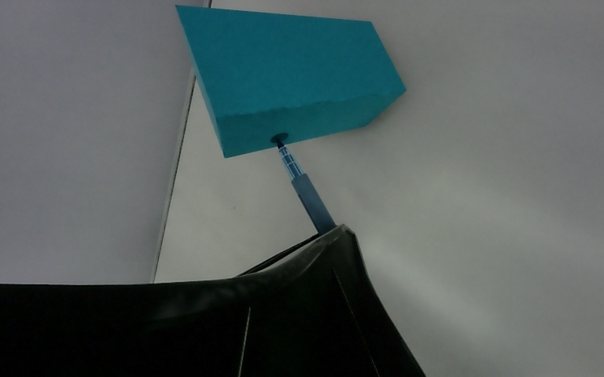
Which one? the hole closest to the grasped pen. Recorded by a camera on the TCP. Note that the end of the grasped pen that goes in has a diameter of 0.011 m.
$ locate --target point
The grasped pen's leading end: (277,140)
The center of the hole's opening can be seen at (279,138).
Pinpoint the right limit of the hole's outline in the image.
(288,134)

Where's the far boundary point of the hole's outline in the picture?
(280,141)

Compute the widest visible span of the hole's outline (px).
19 px

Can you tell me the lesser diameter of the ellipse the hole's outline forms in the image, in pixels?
8 px

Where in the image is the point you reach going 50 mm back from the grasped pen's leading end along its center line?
(317,212)

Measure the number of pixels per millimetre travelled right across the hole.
1.6

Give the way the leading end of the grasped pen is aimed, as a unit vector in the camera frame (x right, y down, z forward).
[-0.49, -0.87, 0.11]

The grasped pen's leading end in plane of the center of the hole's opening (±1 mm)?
Yes

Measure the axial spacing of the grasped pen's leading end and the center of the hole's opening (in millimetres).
0 mm

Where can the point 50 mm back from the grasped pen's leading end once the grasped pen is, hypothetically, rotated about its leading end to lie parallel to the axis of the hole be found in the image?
(308,216)

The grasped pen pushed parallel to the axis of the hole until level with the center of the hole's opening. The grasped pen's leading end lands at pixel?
(277,139)

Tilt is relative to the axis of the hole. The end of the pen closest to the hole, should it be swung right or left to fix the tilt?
It should be swung right.

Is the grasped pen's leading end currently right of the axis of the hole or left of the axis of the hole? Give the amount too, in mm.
Left, 2 mm
